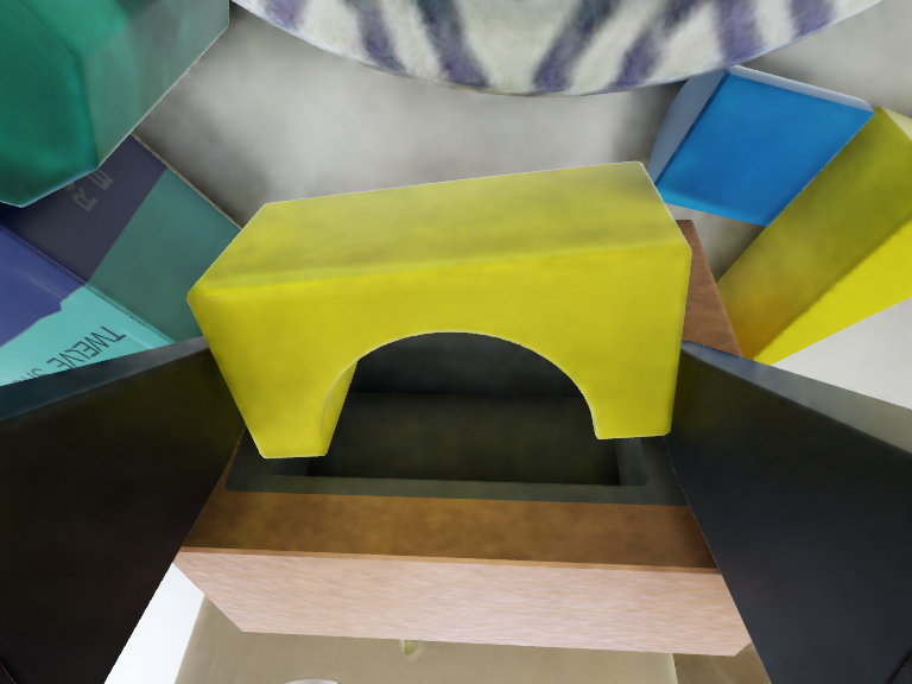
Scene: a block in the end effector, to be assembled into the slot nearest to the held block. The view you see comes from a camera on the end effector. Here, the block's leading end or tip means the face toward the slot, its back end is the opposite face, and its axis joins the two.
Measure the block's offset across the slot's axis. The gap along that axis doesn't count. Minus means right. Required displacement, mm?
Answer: 0.7 mm
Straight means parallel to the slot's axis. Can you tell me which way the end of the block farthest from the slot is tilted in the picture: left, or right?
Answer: Left
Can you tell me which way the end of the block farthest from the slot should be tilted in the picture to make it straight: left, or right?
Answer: Right
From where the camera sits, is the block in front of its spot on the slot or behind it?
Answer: in front
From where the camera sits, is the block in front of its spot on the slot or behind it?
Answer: in front
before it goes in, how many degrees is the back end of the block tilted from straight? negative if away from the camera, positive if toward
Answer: -11.8°
